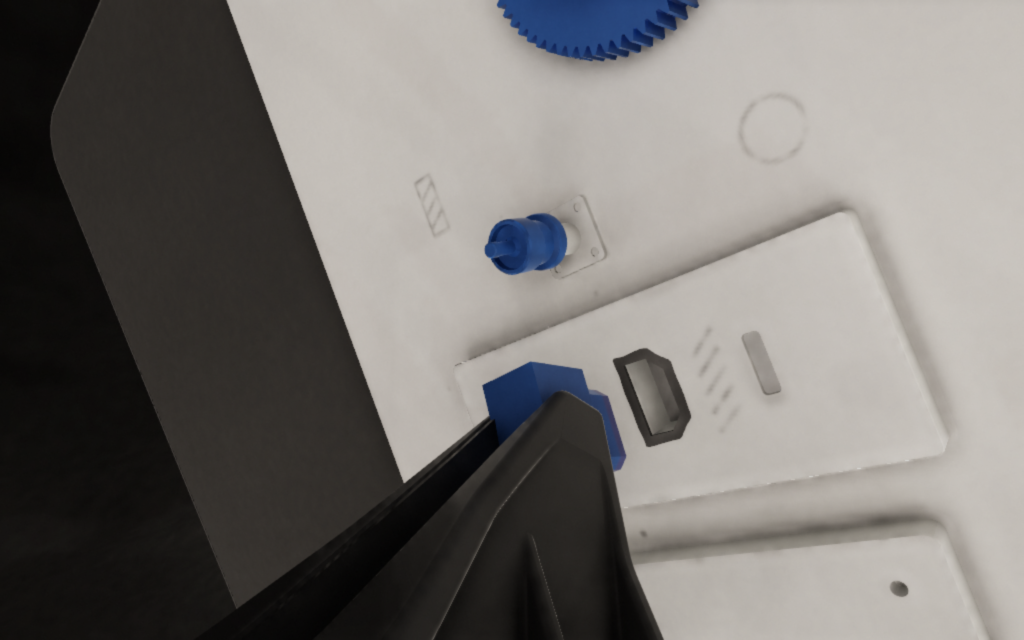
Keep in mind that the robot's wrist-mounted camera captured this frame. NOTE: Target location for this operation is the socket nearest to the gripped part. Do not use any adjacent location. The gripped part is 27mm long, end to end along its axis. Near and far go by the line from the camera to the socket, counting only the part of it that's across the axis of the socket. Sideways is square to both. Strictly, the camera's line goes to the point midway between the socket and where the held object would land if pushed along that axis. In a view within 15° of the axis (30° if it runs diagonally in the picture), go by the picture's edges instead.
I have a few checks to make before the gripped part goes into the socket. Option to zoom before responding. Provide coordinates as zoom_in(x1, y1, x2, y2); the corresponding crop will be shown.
zoom_in(510, 310, 710, 510)
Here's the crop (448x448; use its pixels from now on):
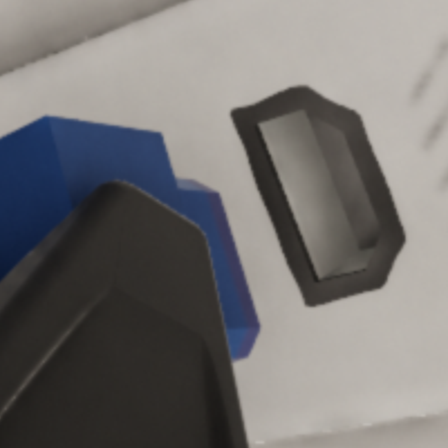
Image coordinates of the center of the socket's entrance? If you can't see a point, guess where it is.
(322, 192)
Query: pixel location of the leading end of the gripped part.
(204, 273)
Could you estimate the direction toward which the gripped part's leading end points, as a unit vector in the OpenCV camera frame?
[0.62, 0.14, 0.77]
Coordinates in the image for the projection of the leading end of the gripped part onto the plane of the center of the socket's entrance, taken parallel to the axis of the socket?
(353, 180)
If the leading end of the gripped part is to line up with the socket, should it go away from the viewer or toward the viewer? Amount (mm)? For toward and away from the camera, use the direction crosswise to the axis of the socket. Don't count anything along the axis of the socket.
away, 4.0 mm
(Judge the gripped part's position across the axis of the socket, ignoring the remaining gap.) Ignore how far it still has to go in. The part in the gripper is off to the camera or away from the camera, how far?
To the camera, 4.0 mm.
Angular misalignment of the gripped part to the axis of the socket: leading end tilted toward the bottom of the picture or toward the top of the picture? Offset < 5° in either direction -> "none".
down
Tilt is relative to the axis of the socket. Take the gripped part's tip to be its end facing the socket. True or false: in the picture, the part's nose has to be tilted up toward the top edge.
True
